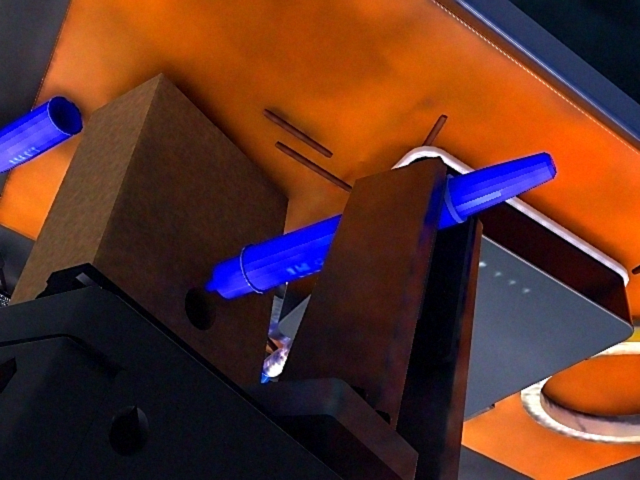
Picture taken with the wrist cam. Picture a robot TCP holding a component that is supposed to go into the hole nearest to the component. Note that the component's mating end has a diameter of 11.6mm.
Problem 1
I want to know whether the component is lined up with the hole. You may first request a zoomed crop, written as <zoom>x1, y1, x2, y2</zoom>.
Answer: <zoom>160, 230, 330, 400</zoom>
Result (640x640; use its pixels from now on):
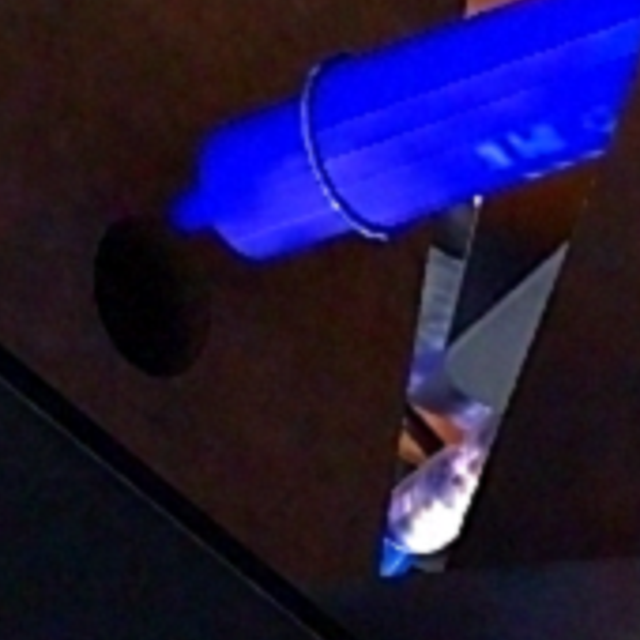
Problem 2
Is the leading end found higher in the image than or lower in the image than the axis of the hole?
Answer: higher
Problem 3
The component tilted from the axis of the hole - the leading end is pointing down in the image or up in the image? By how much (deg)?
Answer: down, 1°
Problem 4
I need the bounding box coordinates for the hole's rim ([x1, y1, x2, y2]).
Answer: [94, 213, 211, 377]
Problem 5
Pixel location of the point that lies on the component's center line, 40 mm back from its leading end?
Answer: (564, 80)
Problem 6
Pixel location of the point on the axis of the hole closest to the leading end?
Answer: (171, 289)
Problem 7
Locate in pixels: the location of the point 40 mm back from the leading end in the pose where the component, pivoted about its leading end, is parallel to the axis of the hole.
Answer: (564, 92)
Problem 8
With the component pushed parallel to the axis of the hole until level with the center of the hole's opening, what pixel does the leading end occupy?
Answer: (156, 222)
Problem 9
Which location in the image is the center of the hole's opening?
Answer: (154, 294)
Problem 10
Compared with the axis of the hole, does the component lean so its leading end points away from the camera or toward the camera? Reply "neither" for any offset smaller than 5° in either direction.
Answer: neither
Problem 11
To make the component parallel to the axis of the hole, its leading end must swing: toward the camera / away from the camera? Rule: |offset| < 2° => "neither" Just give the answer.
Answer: neither
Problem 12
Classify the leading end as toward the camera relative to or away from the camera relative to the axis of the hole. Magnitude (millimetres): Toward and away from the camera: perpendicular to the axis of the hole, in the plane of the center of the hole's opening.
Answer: away, 3.0 mm
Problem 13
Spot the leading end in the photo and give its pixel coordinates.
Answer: (174, 217)
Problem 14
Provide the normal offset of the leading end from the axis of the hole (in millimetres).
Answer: 6.4 mm
